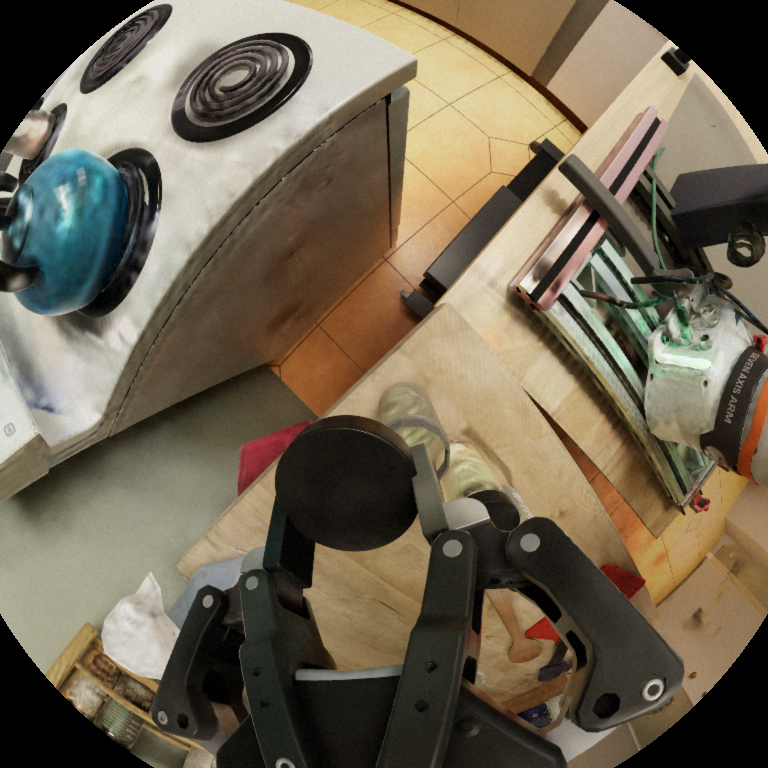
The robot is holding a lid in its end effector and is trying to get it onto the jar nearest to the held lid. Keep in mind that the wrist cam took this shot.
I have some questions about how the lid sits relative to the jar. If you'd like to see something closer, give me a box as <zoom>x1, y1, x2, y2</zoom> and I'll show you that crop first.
<zoom>220, 300, 540, 620</zoom>
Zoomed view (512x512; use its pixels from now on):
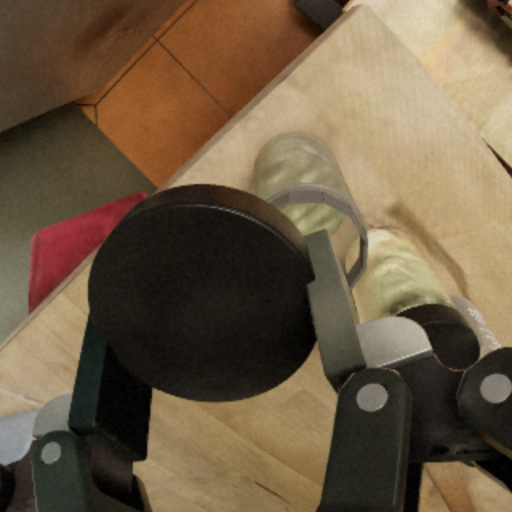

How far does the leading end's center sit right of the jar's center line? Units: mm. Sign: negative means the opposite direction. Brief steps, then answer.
Leading end at [208, 287], jar at [306, 257]
Gap along the axis ≈ 56.5 mm
Pushed straight on, it lands at [230, 201]
Its miss has a component of 78.8 px left
Scale that way ≈ 2.93 px/mm
Offset = 78.8 / 2.93 = 26.9 mm
Answer: -26.9

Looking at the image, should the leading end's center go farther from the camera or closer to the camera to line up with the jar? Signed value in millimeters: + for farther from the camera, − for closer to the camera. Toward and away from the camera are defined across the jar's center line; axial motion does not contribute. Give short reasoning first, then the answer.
Leading end at [208, 287], jar at [306, 257]
Gap along the axis ≈ 56.5 mm
Pushed straight on, it lands at [230, 201]
Its miss has a component of 52.8 px closer to the camera
Scale that way ≈ 2.66 px/mm
Offset = 52.8 / 2.66 = 19.8 mm
Answer: 19.8
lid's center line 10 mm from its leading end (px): [202, 309]
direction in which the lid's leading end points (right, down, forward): [0.04, -0.20, 0.98]
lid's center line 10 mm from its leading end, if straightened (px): [202, 310]
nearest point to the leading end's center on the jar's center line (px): [319, 358]
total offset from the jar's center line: 33.4 mm
